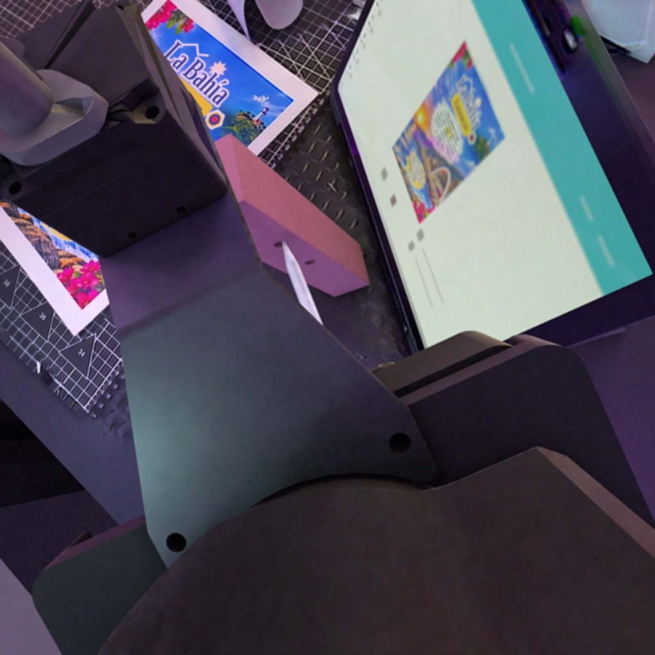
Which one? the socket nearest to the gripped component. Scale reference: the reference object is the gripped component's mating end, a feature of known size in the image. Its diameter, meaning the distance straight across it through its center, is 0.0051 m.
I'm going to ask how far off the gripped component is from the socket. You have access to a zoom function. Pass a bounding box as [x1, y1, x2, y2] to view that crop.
[250, 190, 350, 290]
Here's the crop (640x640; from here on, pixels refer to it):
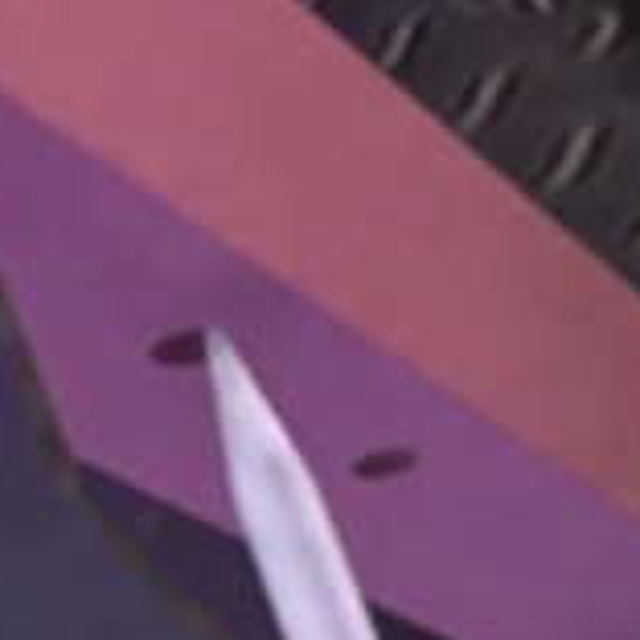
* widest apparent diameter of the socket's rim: 83 px
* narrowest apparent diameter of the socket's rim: 35 px
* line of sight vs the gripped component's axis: 44°
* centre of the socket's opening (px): (189, 348)
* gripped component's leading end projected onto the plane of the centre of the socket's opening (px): (204, 296)
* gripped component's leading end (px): (212, 330)

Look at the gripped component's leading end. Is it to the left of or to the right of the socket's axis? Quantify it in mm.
2 mm right

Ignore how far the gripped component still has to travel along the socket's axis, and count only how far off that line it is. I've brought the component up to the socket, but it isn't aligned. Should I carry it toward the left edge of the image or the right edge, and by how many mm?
The left edge, 2 mm

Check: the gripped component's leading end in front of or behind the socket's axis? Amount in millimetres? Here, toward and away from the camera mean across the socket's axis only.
9 mm in front

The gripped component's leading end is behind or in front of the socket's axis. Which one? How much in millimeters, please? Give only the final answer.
9 mm in front

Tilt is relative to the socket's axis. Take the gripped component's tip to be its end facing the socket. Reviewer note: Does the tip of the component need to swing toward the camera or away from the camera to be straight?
The tip needs to swing 21° toward the camera.

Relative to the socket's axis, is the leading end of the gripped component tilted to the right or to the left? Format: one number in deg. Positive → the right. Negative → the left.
-6

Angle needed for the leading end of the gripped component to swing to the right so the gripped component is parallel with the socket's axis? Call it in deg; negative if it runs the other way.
6
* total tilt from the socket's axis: 22°
